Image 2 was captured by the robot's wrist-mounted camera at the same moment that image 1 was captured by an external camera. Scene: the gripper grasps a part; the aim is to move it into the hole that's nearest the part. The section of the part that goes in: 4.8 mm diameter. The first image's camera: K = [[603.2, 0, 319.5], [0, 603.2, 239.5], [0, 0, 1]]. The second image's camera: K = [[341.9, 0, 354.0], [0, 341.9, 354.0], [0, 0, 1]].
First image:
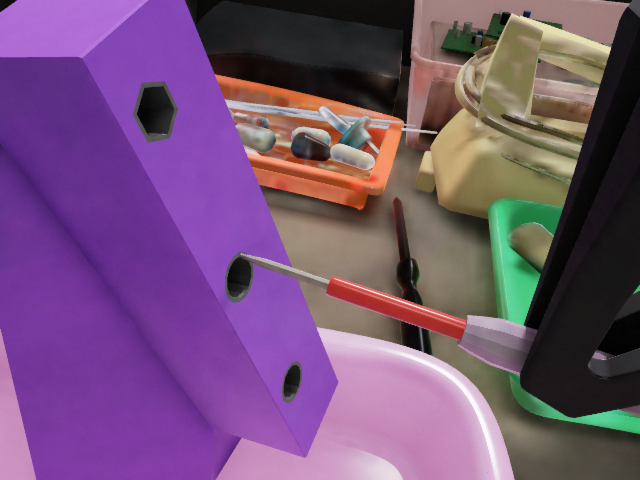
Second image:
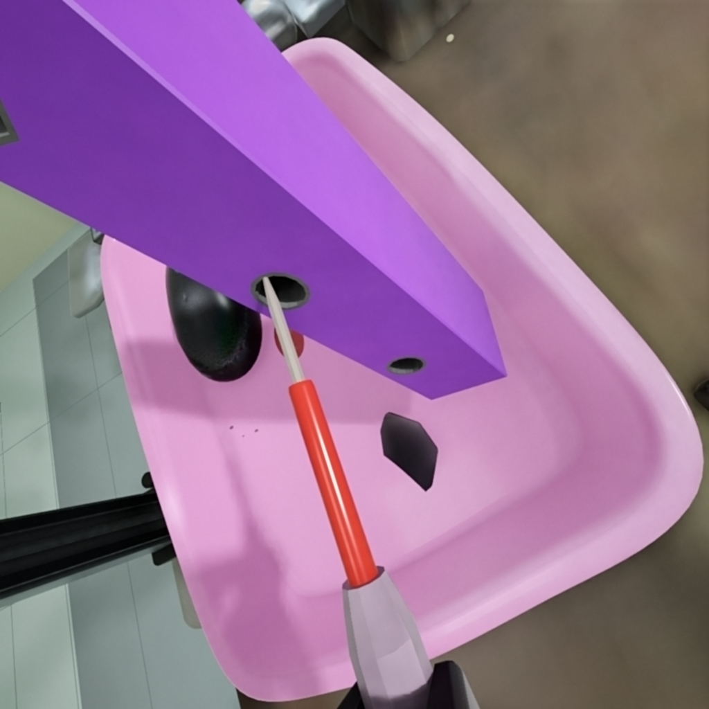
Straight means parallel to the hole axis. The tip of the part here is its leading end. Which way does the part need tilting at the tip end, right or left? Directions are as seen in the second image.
Right
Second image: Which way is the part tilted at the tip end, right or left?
Left
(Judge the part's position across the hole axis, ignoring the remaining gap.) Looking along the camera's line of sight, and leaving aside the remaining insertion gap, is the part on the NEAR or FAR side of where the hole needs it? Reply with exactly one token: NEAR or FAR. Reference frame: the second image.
NEAR
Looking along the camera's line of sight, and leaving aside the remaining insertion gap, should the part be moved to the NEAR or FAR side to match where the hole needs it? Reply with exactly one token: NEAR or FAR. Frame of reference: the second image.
FAR
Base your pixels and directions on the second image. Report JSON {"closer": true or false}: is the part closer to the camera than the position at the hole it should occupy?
{"closer": true}
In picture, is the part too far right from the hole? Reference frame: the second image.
No
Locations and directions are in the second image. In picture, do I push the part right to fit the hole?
Yes
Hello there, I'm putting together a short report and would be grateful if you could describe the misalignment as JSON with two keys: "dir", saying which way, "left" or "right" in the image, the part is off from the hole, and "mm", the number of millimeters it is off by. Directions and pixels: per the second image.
{"dir": "left", "mm": 3}
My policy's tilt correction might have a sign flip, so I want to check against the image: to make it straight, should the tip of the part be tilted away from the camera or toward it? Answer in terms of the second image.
The tip should be tilted away from the camera.
